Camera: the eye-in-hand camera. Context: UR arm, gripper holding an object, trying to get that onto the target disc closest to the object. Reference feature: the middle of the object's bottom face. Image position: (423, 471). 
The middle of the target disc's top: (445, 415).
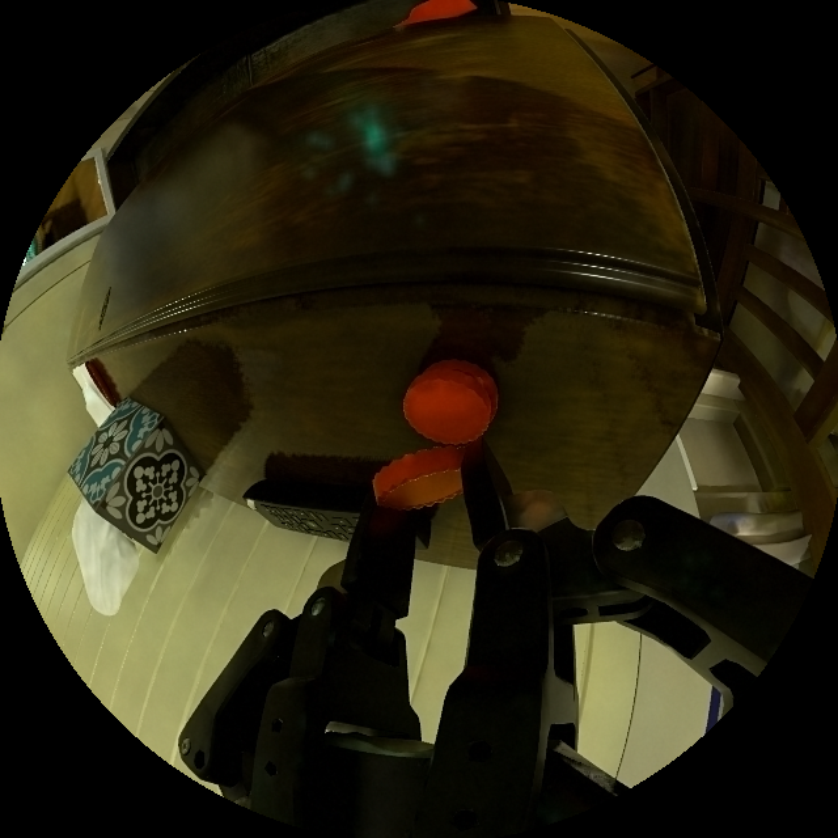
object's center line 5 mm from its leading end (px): (428, 486)
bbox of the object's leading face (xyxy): [372, 445, 472, 492]
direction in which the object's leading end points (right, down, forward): [-0.26, -0.81, 0.52]
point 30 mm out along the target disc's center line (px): (425, 485)
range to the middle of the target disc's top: 10.5 cm
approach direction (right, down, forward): [0.25, -0.69, 0.68]
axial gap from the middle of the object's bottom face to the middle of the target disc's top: 25.0 mm
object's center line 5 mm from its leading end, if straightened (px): (419, 485)
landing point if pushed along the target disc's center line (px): (440, 415)

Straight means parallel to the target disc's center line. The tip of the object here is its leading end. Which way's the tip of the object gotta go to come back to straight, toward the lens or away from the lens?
Away

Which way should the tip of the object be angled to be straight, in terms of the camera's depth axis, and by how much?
Away from the camera, 8.5°

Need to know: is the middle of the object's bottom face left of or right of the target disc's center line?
left

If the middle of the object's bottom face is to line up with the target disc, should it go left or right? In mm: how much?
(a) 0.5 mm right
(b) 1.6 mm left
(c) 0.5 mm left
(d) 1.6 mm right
d

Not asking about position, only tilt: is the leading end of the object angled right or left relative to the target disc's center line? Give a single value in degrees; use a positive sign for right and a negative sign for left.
-30.9
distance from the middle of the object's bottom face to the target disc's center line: 1.8 mm
